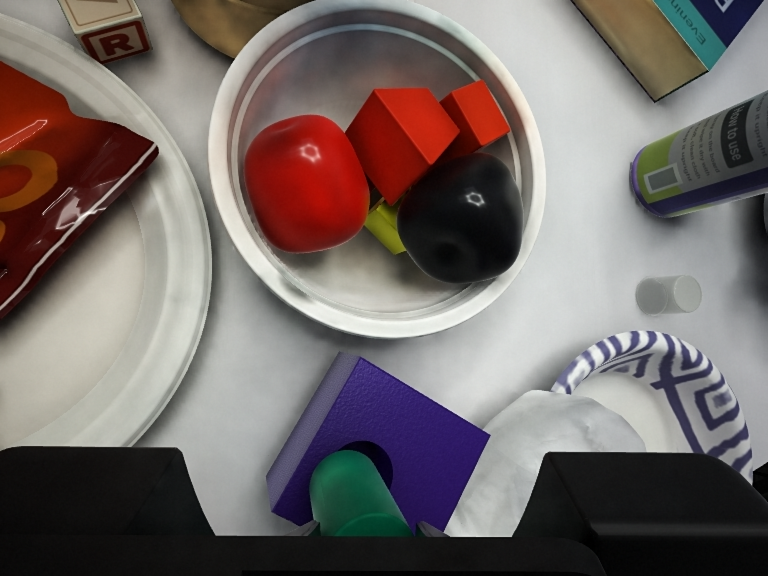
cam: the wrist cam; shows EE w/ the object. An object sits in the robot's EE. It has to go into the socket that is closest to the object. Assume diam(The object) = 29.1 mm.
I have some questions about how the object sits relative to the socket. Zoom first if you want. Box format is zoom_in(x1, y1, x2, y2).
zoom_in(260, 370, 450, 560)
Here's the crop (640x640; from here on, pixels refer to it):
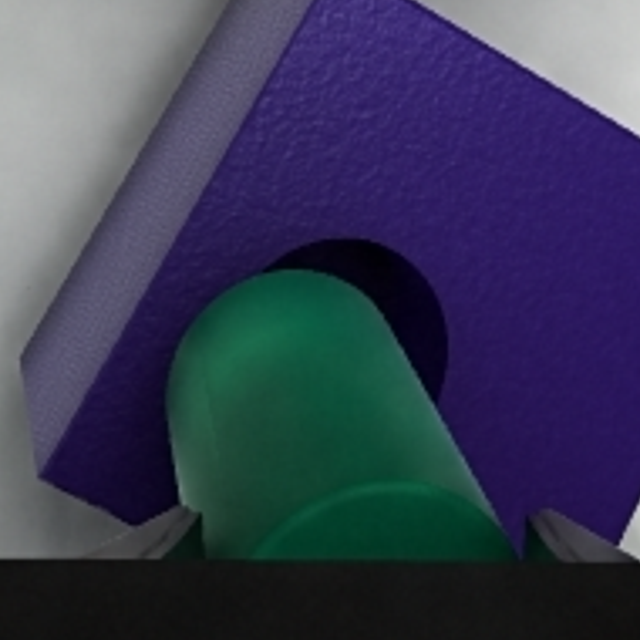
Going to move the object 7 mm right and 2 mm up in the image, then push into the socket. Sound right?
No. Swing the object's back end 4 degrees right and 4 degrees up in the image, pivoting on its leading end. Then make that move, and push it straight in.
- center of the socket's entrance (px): [334, 360]
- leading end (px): [284, 386]
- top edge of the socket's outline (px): [335, 237]
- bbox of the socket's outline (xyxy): [217, 237, 447, 484]
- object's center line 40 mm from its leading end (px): [340, 548]
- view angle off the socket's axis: 22 degrees
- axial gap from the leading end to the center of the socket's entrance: 2 mm
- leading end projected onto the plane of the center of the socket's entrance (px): [281, 382]
